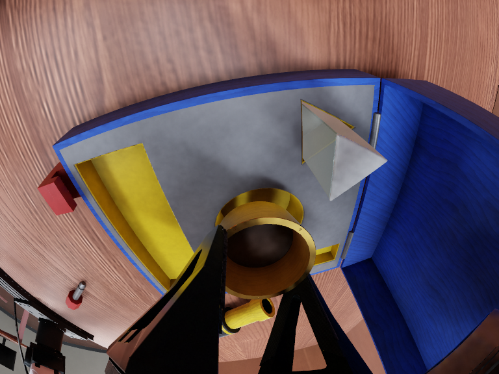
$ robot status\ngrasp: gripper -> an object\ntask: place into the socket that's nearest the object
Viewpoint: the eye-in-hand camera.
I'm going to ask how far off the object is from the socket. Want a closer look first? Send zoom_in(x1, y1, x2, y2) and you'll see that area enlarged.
zoom_in(170, 140, 360, 330)
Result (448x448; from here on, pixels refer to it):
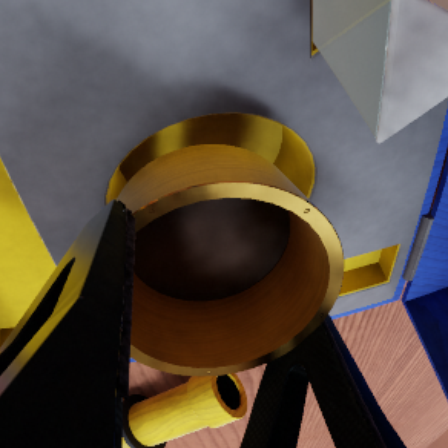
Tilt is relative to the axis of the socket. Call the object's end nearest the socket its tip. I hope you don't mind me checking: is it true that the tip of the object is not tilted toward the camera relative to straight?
Yes
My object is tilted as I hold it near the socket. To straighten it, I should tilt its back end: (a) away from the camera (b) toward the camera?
a
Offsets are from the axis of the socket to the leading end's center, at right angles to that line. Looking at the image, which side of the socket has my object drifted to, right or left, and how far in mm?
Left, 3.9 mm
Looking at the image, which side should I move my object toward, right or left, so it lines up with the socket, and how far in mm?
Right, 3.9 mm
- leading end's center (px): (205, 229)
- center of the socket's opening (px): (213, 198)
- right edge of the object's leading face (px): (297, 205)
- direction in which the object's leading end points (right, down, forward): [-0.09, -0.36, 0.93]
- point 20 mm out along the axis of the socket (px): (227, 256)
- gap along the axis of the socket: 1.01 cm
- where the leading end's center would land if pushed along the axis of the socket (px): (199, 201)
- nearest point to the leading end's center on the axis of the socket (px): (220, 226)
